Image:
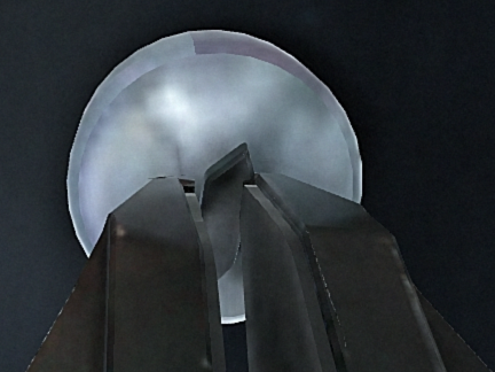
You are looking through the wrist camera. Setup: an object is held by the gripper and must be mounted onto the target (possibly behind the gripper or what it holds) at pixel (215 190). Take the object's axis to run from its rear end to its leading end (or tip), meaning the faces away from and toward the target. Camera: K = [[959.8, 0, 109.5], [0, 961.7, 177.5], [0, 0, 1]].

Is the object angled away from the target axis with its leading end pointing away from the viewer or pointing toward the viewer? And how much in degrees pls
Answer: toward, 16 degrees
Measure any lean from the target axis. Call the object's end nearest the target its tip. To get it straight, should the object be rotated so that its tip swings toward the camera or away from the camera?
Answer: Away from the camera
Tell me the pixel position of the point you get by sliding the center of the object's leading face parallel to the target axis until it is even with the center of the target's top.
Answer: (216, 194)
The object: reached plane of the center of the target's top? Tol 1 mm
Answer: no
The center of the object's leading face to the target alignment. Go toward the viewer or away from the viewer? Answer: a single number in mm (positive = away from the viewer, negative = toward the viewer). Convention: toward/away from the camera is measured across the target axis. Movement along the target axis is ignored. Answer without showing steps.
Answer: -1
